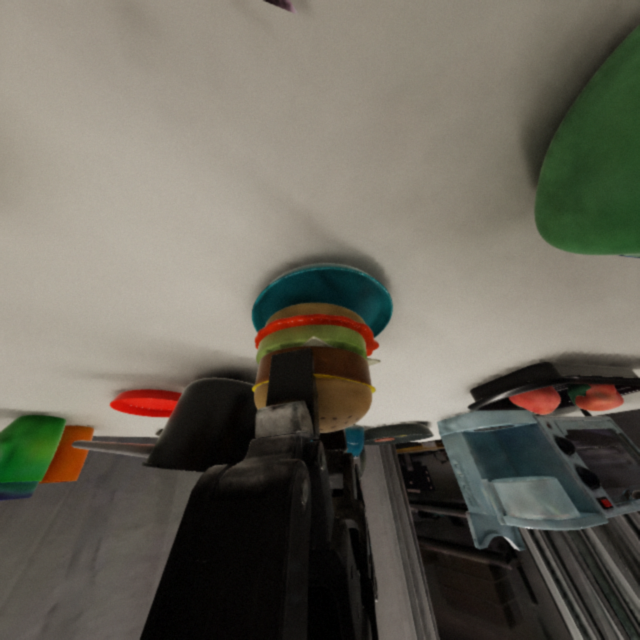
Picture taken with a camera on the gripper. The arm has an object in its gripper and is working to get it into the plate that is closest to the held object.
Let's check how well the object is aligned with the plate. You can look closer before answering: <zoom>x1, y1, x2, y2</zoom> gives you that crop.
<zoom>150, 180, 470, 500</zoom>
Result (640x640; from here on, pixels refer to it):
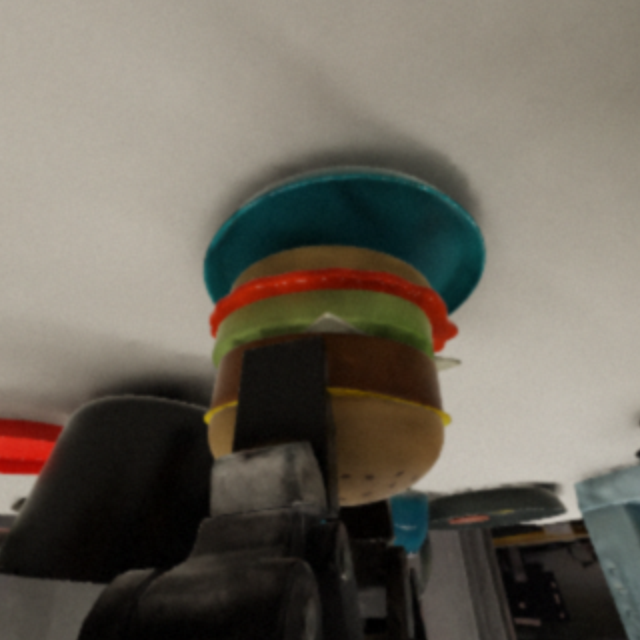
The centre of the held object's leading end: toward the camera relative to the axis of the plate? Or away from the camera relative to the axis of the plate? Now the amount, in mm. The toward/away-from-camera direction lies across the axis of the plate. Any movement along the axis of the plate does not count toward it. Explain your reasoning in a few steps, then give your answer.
Leading end at (334, 302), plate at (346, 287)
Gap along the axis ≈ 5.4 mm
Pushed straight in, it lands at (334, 290)
Its miss has a component of 1.6 px away from the camera
Scale that way ≈ 1.63 px/mm
Offset = 1.6 / 1.63 = 1.0 mm
Final answer: away, 1.0 mm
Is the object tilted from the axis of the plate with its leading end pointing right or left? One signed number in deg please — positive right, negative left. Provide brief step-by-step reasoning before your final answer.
Leading end at (334, 302)
30 mm back along its center line: (332, 384)
If it were straight, that would be at (340, 381)
The difference has a component of 9.0 px left
At about 3.19 px/mm, that's 9.0 / 3.19 = 2.8 mm
Its tail end leans asin(2.8 / 30) = 5° that way, so its leading end points right
Final answer: 5
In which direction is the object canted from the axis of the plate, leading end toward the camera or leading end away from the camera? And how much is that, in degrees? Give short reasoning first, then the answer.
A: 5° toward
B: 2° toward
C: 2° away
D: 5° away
If it were straight, the object would be seen about 55° from end-on
It's seen about 60° from end-on
Its tail end leans 60 - 55 = 5° away from the camera, so its leading end points toward the camera
Final answer: A
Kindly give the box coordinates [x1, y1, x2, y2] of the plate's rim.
[208, 179, 480, 349]
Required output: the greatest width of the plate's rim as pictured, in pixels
274 px
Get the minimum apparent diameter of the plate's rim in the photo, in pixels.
168 px
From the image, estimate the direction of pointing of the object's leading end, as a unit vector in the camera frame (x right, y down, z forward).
[0.02, -0.84, 0.54]
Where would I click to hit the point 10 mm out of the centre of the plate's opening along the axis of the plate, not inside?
(348, 310)
